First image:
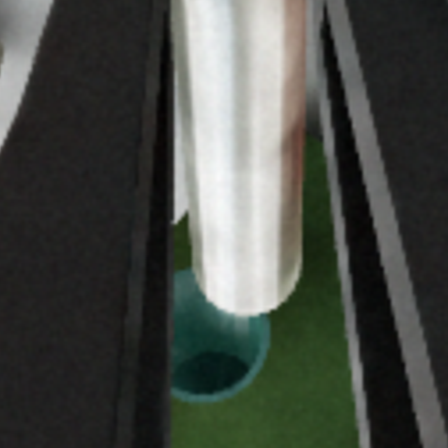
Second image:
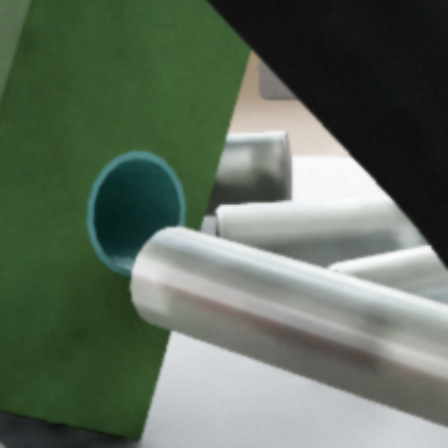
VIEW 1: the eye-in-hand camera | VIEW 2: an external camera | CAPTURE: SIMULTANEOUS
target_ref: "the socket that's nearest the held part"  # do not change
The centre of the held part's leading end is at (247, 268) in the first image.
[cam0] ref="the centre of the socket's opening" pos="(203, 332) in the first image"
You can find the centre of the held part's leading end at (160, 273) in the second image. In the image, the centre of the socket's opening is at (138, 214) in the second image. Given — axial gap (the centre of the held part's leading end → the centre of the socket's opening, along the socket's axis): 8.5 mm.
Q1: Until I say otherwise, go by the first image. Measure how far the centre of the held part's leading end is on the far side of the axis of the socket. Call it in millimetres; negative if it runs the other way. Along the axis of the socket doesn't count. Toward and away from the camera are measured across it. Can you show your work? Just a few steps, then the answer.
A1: The first image: leading end at (247, 268), socket at (203, 332)
The second image: leading end at (160, 273), socket at (138, 214)
Let g be the gap along the axis, d the offset away from the first image's camera, and s the offset to the right in the first image
s ≈ 5.9 mm
In the first image it looks 6.3 mm out along the axis: 0.28 g + 0.96 d - 0.05 s = 6.3
In the second image it looks 3.6 mm out along the axis: 0.66 g + 0.39 d - 0.64 s = 3.6
Solving: g = 8.6 mm, d = 4.4 mm
So: 4.4
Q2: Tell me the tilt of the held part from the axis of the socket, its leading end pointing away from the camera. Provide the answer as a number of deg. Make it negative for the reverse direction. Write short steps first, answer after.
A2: If it were straight, the held part would be seen about 19° from end-on
It's seen about 25° from end-on
Its back end leans 25 - 19 = 6° away from the camera, so its leading end points towards the camera
So: -6
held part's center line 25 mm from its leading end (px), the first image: (244, 164)
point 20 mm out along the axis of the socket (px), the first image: (195, 278)
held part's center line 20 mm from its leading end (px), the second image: (283, 312)
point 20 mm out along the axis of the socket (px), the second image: (251, 230)
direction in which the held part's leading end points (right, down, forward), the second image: [-0.82, -0.26, 0.51]
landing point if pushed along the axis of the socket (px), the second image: (115, 265)
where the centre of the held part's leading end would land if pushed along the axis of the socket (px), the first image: (248, 291)
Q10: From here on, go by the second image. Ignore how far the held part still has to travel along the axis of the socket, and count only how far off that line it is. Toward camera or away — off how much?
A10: 2.5 mm toward the camera.
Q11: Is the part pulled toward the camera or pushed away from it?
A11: pulled
